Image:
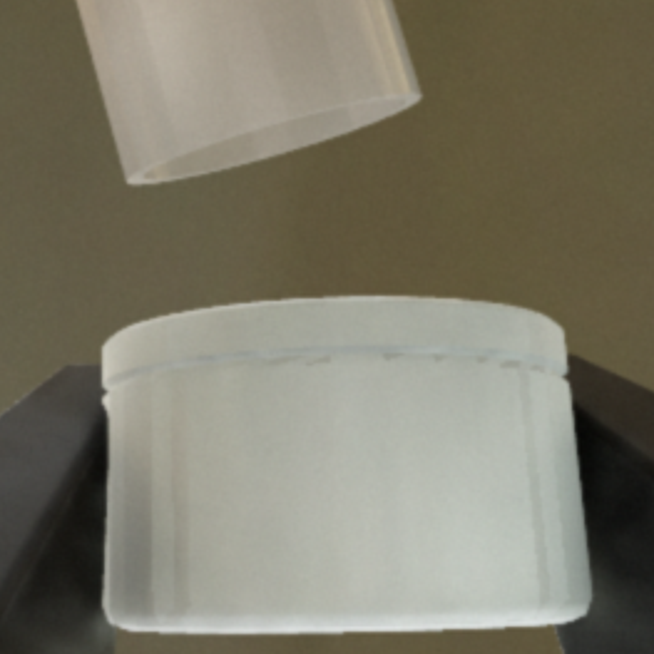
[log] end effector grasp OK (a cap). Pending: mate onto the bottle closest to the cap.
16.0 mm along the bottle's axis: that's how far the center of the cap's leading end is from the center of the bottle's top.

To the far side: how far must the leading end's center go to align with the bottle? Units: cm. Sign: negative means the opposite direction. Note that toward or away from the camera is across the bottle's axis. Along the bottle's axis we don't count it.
1.1
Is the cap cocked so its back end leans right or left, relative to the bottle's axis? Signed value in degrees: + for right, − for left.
-13
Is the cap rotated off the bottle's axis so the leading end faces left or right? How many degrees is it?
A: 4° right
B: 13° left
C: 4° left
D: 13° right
D
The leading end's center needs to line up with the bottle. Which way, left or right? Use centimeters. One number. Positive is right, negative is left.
0.0
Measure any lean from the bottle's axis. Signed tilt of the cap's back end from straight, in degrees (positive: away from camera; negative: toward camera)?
-12°
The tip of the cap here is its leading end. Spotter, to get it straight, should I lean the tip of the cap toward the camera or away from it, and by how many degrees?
Toward the camera, 12°
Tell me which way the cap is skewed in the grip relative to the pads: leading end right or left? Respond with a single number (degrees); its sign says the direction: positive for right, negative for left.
0
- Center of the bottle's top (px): (274, 141)
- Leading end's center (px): (329, 340)
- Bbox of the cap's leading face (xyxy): [102, 295, 562, 372]
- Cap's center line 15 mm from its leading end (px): (341, 561)
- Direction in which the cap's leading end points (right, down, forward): [-0.02, -0.94, 0.33]
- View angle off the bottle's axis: 84°
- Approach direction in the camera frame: [-0.27, -0.95, 0.15]
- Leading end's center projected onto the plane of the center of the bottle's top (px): (267, 126)
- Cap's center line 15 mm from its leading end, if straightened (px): (390, 549)
